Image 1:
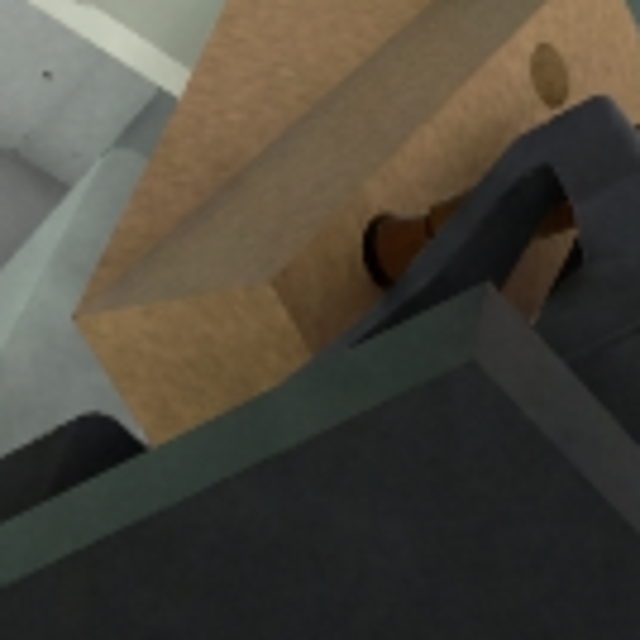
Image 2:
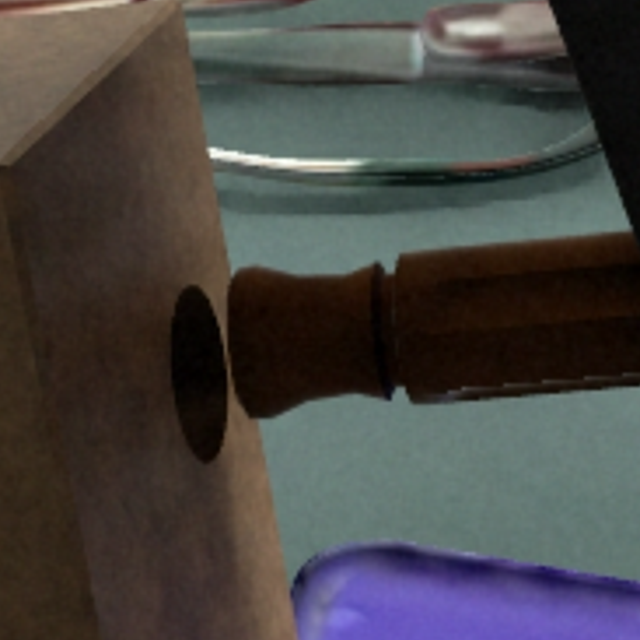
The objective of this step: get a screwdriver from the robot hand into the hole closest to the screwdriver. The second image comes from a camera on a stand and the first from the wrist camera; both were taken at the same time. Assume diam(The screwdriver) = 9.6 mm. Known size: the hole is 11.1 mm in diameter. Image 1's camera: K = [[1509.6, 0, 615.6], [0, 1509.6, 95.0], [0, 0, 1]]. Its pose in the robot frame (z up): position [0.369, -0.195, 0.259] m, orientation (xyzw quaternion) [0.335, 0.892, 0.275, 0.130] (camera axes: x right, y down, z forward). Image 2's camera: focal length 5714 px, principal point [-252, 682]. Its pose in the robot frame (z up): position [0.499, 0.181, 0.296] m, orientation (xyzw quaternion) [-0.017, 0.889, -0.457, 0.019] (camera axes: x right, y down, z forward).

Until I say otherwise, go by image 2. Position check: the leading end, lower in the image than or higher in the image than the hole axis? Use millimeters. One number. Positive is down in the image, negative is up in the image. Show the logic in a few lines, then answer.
Leading end at [239, 344], hole at [199, 374]
Gap along the axis ≈ 2.7 mm
Pushed straight in, it lands at [197, 348]
Its miss has a component of 25.8 px up in the image
Scale that way ≈ 16.2 px/mm
Offset = 25.8 / 16.2 = 1.6 mm
=> -1.6
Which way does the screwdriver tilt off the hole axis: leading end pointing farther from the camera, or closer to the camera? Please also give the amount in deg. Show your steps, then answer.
If it were straight, the screwdriver would be seen about 72° from end-on
It's seen about 80° from end-on
Its tail end leans 80 - 72 = 8° farther from the camera, so its leading end points closer to the camera
=> 8° closer
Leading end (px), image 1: [398, 252]
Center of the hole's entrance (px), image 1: [389, 252]
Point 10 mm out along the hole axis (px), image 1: [446, 241]
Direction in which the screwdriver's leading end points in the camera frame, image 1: [-0.80, 0.31, 0.51]
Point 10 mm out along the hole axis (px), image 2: [354, 359]
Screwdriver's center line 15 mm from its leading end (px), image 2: [480, 322]
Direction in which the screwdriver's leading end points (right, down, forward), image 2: [-0.96, 0.07, 0.27]
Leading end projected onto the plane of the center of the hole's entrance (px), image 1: [382, 255]
